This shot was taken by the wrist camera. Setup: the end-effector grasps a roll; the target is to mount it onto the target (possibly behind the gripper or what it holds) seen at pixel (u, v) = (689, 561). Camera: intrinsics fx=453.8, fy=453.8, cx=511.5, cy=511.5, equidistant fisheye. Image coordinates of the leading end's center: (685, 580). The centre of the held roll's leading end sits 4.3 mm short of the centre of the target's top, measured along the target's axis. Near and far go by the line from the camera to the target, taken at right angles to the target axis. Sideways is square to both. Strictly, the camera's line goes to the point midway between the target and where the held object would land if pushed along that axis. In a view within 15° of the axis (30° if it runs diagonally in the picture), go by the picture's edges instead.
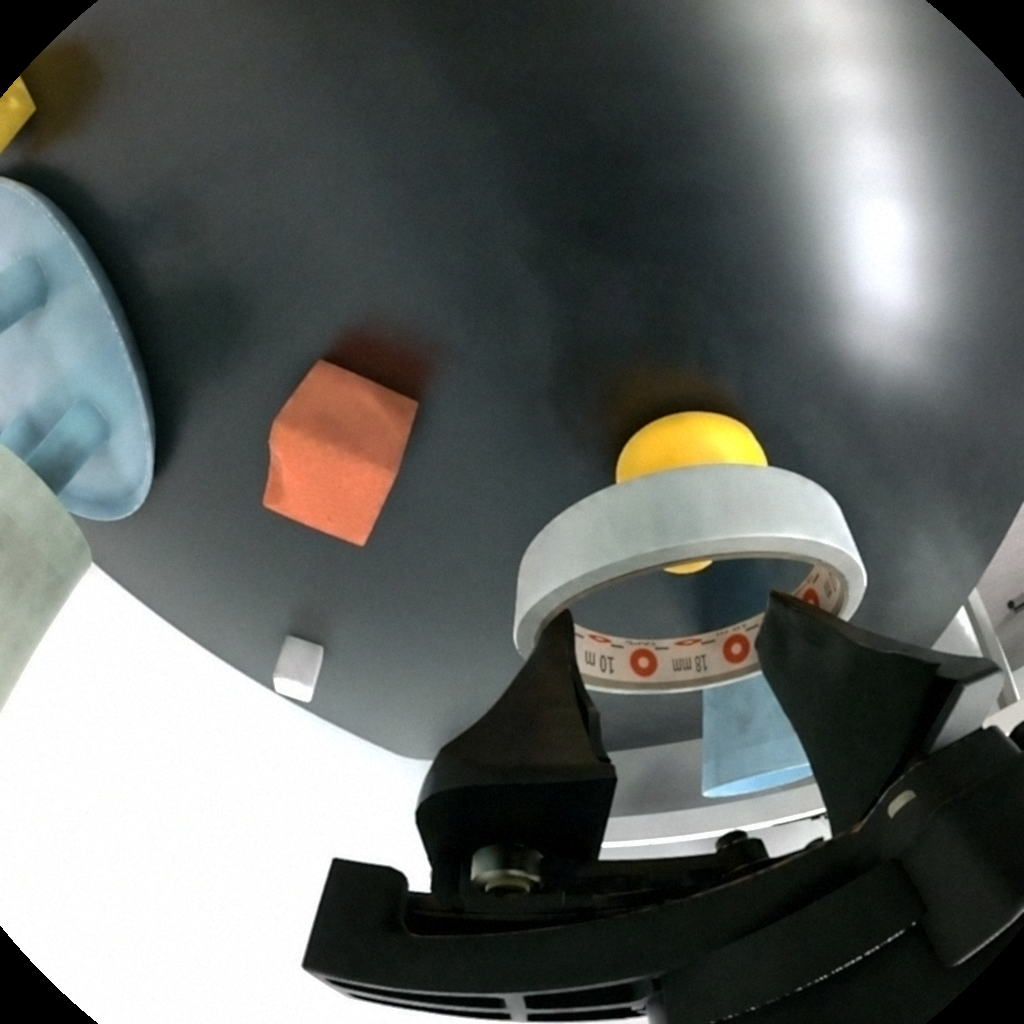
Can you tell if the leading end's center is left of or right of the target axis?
left
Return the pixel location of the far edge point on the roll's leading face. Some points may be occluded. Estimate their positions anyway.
(699, 641)
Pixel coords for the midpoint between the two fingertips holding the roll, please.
(672, 626)
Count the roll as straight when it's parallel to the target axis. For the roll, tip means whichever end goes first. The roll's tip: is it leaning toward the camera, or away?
toward
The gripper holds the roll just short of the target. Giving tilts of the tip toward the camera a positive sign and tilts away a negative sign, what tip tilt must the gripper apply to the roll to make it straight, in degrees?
-3°
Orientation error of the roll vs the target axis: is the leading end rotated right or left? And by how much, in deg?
right, 3°
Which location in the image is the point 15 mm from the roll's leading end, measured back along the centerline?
(693, 631)
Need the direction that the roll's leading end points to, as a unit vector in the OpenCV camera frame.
[0.07, -0.77, 0.63]
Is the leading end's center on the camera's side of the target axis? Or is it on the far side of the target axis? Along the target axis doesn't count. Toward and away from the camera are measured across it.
far side
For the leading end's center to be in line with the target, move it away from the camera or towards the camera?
towards
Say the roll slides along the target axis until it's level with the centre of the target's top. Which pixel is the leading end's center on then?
(682, 567)
